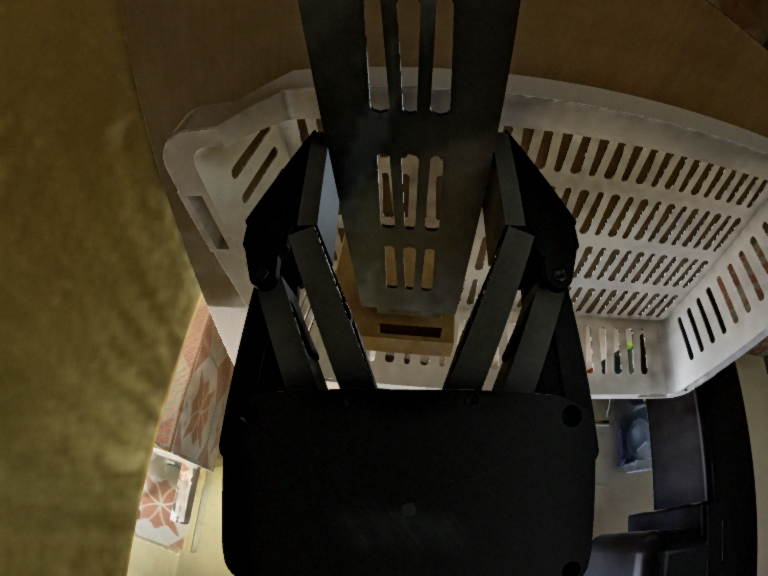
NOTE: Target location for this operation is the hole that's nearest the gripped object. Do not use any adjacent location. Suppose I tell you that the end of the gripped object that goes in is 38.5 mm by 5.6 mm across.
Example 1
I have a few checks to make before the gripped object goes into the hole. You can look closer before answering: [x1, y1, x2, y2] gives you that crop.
[300, 60, 620, 380]
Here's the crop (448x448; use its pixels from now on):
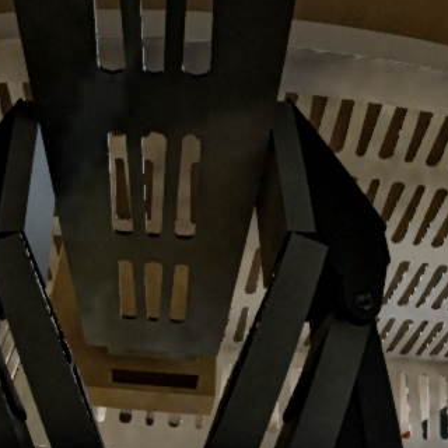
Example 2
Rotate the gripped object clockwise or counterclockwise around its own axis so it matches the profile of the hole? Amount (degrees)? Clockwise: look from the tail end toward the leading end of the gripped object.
Counterclockwise, 0.6°
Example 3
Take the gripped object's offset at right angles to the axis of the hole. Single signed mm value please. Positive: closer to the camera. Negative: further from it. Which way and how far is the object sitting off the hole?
-5.0
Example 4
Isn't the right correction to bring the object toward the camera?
Yes
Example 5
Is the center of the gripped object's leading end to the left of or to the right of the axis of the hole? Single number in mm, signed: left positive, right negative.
0.4
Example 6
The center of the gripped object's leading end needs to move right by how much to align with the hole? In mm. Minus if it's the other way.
0.4
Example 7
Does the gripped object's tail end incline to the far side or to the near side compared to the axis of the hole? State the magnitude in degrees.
Near side, 4.5°
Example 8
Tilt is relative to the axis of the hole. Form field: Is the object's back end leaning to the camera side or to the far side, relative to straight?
The back end leans 4.5° to the camera side.
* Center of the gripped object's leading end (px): x=153, y=351
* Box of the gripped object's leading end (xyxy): [108, 342, 198, 361]
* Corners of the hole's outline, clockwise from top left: x=111, y=368, x=198, y=375, x=197, y=388, x=109, y=382
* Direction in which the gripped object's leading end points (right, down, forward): [0.05, 0.48, 0.88]
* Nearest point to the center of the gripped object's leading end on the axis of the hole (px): x=154, y=362
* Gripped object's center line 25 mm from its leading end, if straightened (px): x=154, y=319
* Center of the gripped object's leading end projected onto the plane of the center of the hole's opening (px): x=153, y=369
